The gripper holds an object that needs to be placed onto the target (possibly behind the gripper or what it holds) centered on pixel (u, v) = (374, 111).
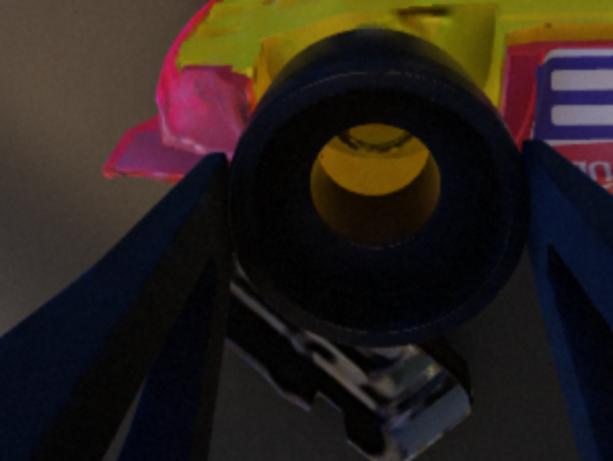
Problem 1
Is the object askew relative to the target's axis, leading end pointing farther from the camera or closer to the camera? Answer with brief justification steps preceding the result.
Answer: If it were straight, the object would be seen about 31° from end-on
It's seen about 27° from end-on
Its rear end leans 31 - 27 = 4° closer to the camera, so its leading end points farther from the camera
=> farther
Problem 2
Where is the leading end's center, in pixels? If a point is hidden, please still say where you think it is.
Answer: (372, 141)
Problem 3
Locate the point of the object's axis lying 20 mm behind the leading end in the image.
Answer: (376, 202)
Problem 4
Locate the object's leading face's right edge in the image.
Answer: (491, 146)
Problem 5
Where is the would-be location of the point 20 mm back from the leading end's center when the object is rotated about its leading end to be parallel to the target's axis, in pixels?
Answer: (369, 210)
